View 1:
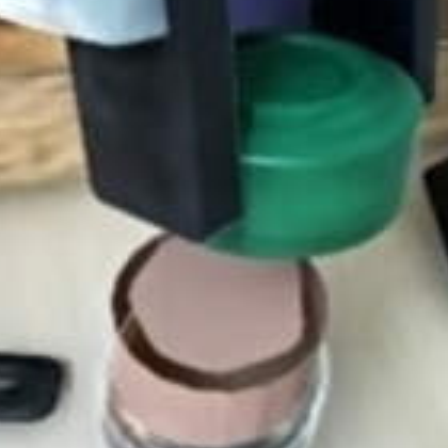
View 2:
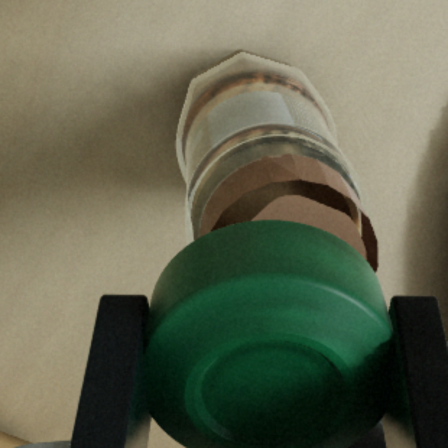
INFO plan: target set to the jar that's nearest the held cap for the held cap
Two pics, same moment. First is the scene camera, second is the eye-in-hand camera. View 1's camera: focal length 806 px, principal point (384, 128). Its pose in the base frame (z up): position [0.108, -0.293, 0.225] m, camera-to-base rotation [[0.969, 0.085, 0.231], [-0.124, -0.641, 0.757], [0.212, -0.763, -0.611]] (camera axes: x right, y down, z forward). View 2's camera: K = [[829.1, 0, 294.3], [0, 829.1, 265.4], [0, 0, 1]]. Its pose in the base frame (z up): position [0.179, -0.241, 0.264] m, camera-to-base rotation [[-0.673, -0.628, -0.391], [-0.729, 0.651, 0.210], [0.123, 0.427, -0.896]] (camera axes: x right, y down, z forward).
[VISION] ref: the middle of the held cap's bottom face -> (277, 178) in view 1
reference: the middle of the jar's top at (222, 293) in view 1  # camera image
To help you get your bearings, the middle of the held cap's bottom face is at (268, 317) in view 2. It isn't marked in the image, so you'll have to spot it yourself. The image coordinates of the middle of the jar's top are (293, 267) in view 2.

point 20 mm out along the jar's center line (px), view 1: (233, 208)
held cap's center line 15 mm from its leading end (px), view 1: (281, 91)
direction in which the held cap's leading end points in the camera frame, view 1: [-0.10, 0.87, 0.48]
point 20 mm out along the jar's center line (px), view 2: (307, 315)
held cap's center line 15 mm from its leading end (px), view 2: (269, 377)
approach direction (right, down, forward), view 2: [-0.12, -0.43, 0.90]
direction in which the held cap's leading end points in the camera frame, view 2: [-0.05, -0.59, 0.81]
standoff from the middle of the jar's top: 23 mm
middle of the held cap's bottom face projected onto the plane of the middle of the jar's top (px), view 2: (257, 260)
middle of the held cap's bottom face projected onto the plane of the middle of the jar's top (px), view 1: (259, 275)

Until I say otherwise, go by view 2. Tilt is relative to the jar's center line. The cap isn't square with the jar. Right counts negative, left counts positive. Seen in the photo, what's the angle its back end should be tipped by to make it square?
-6°

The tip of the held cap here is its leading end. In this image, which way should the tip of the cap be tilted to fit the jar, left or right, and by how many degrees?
Left, 6 degrees

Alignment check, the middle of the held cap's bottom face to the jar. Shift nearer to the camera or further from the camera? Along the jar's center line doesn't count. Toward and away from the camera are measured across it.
further

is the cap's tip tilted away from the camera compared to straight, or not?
no

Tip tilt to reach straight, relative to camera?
10° away from the camera.

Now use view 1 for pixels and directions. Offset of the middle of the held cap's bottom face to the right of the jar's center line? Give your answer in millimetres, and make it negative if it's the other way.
6

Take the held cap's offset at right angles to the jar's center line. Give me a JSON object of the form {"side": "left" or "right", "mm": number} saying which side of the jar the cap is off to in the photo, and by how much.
{"side": "right", "mm": 6}
